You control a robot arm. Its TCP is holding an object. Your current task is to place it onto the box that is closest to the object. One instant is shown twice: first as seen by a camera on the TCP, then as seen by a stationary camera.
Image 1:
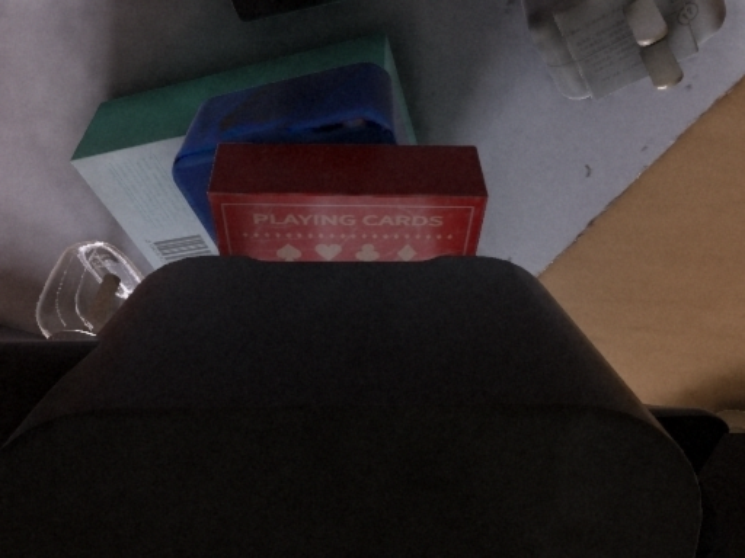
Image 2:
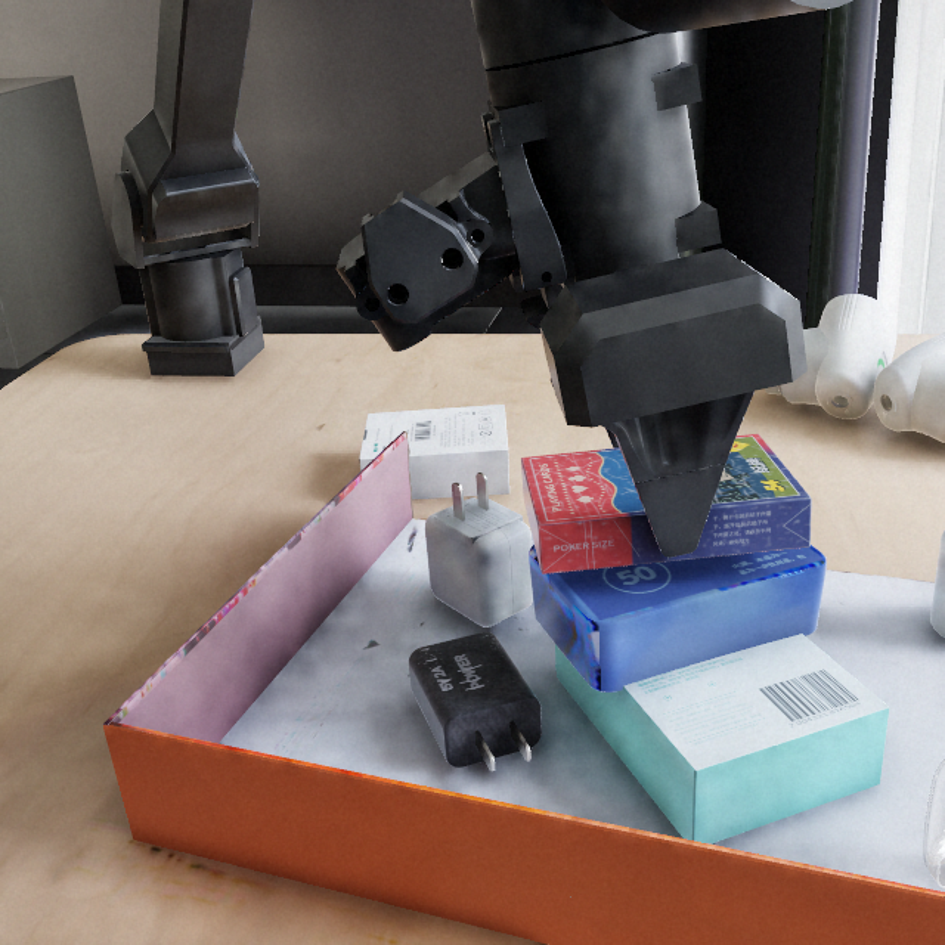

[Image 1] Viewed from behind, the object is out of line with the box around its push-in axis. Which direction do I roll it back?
Counterclockwise
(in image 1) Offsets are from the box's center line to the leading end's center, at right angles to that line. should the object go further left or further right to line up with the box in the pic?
further left
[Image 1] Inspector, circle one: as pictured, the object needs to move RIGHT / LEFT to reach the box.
Left
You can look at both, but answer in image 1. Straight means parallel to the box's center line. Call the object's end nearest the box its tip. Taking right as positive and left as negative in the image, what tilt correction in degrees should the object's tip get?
3°
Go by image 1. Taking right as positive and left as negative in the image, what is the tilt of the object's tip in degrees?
-3°
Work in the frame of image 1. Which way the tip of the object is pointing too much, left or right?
It points too much to the left.
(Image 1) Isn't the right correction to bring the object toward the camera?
No
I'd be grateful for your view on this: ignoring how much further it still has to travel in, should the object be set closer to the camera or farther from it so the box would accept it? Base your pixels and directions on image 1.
farther
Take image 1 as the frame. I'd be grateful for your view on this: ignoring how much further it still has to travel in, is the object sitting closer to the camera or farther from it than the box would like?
closer
